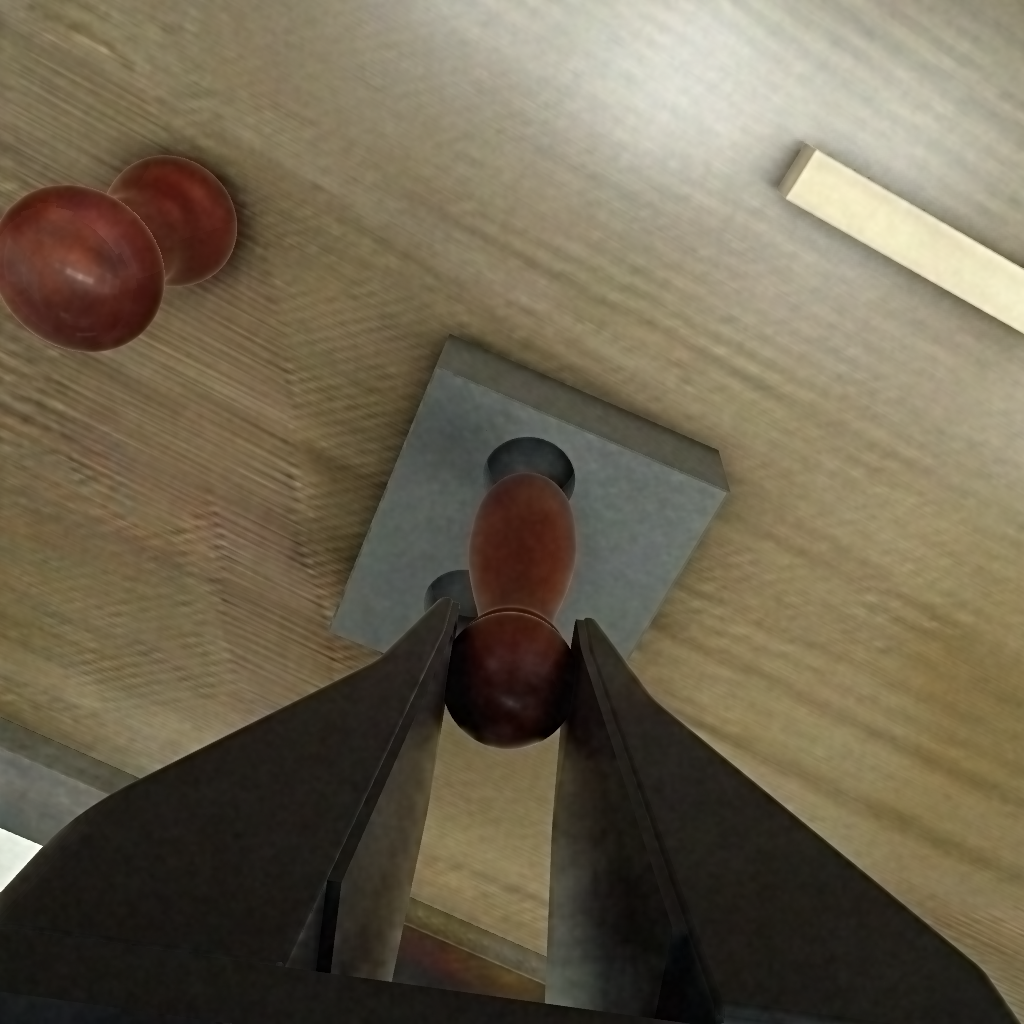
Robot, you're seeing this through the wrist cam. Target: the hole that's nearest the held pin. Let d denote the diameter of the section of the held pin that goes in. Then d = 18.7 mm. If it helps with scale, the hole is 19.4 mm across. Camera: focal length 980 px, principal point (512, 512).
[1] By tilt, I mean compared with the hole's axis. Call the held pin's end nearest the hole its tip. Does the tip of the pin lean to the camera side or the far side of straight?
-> It leans to the far side, by 7°.

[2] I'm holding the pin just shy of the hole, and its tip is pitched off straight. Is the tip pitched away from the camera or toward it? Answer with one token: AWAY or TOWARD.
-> AWAY

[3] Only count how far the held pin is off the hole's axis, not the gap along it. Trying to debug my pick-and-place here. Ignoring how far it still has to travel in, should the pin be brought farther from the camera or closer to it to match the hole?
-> Farther

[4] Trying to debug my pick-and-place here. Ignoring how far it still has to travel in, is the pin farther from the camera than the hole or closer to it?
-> Closer

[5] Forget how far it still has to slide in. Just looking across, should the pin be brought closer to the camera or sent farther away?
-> farther away
